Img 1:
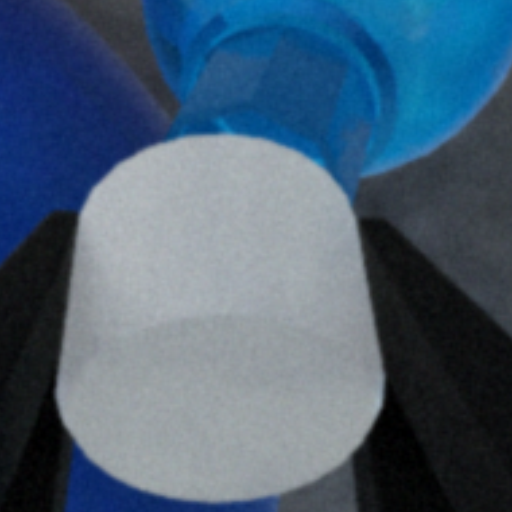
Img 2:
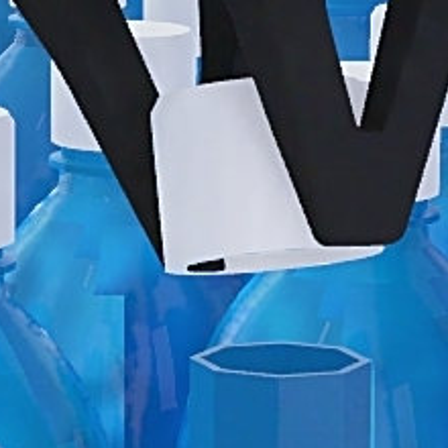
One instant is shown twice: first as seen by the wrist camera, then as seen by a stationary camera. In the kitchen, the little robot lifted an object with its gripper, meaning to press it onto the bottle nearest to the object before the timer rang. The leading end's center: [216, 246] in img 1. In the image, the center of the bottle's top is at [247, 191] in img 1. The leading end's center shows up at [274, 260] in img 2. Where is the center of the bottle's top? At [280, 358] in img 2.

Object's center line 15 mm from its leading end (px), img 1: [219, 348]
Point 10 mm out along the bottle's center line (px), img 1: [227, 238]
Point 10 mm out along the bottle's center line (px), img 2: [281, 289]
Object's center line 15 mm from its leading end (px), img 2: [264, 154]
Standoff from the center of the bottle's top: 14.3 mm
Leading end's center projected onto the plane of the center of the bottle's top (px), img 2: [272, 360]
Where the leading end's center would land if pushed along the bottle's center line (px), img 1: [246, 179]
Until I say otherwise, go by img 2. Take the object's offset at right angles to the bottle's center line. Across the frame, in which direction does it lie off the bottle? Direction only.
left
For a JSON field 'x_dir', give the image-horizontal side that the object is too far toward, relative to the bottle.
left
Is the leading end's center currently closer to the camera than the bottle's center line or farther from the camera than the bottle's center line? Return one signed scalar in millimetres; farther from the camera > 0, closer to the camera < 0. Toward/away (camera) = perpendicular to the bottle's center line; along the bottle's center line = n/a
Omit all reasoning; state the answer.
-1.4
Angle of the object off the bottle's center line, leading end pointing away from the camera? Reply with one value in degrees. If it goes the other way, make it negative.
-16
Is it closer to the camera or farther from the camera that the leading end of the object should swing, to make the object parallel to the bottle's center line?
Farther
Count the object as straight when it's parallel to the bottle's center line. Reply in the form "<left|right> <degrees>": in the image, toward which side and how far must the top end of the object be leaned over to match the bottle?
right 6
